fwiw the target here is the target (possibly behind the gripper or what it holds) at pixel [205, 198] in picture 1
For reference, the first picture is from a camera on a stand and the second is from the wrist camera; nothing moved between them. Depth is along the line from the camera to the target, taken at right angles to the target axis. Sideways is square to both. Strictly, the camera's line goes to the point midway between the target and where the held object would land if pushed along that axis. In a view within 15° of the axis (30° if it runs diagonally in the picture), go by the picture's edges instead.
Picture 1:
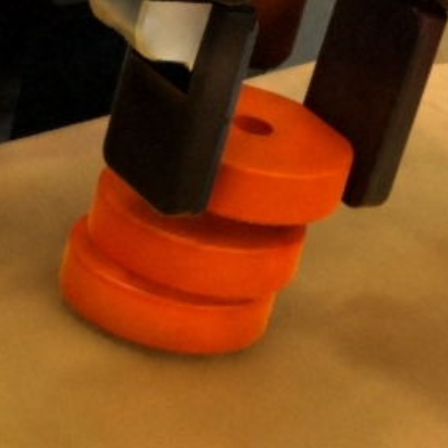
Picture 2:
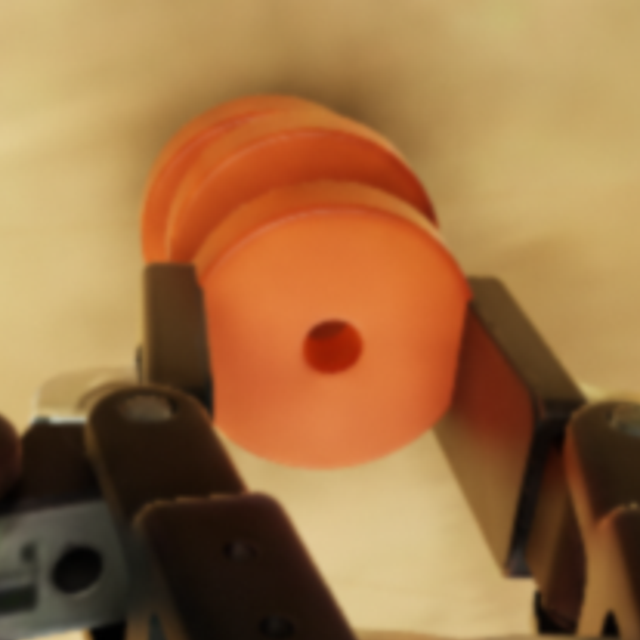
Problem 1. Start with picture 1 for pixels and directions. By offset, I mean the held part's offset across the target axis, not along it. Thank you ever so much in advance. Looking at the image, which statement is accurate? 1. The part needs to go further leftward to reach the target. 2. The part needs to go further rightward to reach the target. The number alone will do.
1

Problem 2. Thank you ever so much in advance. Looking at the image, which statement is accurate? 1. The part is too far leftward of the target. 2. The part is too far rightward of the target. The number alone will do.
2

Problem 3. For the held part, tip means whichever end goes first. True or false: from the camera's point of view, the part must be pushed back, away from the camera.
True

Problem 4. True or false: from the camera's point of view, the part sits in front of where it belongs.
True

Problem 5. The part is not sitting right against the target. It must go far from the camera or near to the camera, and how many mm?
Far from the camera, by 2.5 mm.
